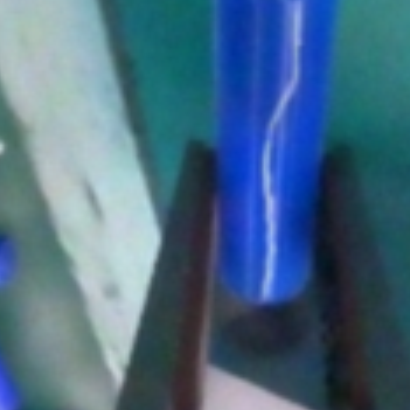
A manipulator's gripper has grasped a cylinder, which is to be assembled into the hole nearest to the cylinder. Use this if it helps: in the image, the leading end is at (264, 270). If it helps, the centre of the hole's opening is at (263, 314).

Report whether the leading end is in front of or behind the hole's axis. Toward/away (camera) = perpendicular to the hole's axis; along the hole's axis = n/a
behind
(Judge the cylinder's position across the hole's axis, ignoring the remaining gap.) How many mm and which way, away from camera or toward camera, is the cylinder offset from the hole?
3 mm away from the camera.
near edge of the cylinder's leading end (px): (259, 307)
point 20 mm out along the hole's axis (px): (272, 248)
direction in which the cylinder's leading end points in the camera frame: [-0.01, 0.80, 0.60]
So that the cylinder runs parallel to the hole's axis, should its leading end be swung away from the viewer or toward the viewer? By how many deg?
toward, 1°
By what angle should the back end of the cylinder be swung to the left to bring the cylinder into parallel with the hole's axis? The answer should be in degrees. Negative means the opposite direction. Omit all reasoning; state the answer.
-3
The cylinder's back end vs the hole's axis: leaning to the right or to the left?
left
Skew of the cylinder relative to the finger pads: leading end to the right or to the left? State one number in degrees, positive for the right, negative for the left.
1
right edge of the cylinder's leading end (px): (309, 274)
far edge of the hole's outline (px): (268, 276)
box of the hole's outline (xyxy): [215, 275, 311, 356]
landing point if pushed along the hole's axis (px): (260, 302)
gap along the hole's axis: 10 mm
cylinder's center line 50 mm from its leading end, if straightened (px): (290, 60)
